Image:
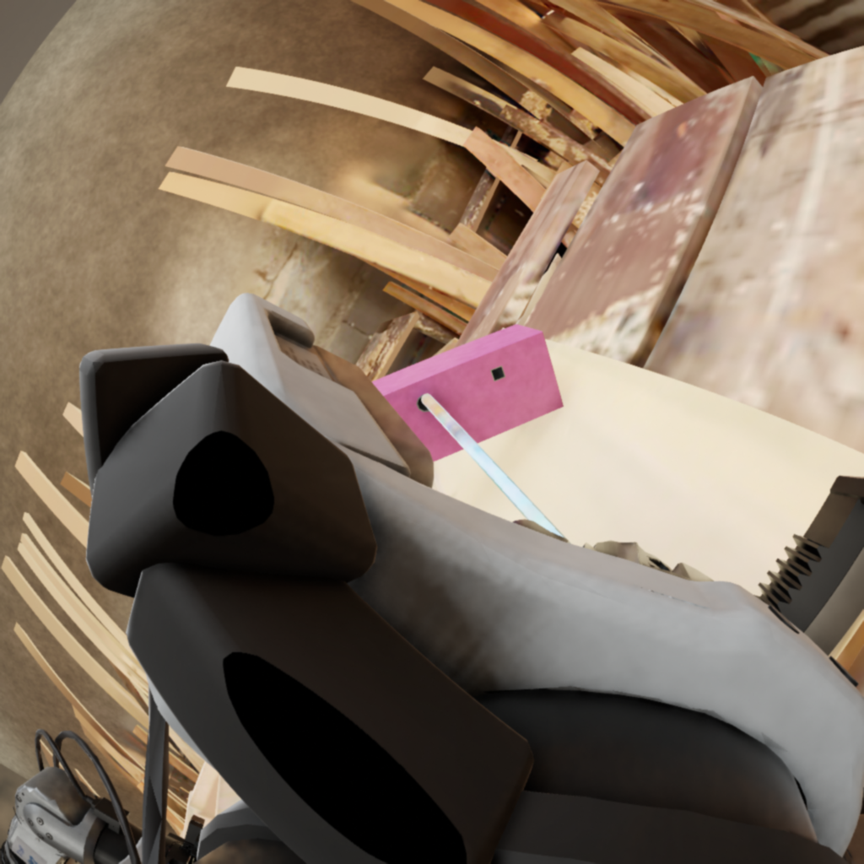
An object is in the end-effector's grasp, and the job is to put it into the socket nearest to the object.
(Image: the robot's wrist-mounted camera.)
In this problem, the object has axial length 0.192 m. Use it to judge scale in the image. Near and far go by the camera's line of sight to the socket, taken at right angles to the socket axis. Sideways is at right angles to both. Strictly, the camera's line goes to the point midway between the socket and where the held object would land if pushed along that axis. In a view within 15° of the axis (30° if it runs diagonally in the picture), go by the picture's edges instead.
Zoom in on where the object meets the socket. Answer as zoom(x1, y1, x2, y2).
zoom(370, 340, 470, 440)
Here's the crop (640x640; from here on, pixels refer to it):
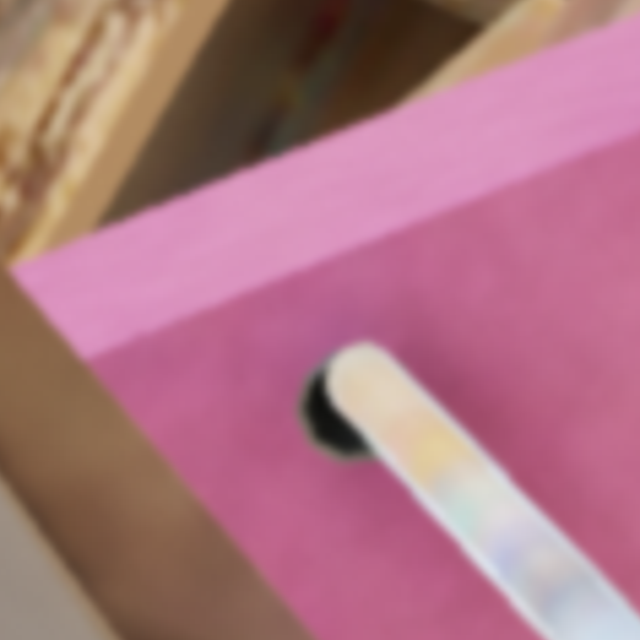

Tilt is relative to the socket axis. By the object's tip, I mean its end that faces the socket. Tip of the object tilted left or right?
Left

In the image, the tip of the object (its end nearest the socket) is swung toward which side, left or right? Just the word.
left

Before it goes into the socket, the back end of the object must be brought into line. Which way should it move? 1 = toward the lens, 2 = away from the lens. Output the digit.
1

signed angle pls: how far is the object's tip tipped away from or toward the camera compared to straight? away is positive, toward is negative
-11.5°

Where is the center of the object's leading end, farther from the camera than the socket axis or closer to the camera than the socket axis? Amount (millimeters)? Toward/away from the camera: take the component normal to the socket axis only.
3.4 mm closer

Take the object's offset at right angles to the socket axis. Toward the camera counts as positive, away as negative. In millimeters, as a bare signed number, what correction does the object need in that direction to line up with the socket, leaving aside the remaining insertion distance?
-3.4
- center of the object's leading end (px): (354, 371)
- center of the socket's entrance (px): (356, 405)
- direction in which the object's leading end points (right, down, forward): [-0.34, -0.42, 0.84]
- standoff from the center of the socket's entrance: 1.5 mm
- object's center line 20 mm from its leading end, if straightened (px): (390, 431)
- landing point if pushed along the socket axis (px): (351, 367)
